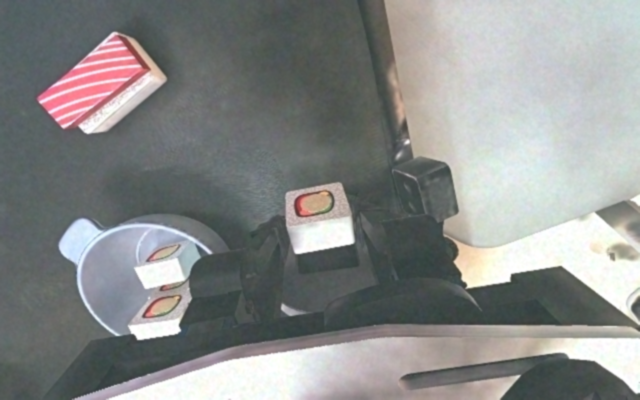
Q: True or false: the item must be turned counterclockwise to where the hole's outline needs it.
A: False
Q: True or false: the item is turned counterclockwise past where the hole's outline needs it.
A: True
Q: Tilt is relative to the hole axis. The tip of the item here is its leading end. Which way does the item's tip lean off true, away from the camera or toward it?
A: Toward
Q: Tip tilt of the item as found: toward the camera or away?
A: As found, the tip is tilted 13.7° toward the camera.
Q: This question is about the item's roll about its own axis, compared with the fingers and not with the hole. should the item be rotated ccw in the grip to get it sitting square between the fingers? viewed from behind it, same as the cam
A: no
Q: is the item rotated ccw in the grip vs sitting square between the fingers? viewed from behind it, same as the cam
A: yes
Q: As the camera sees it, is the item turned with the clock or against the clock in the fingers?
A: against
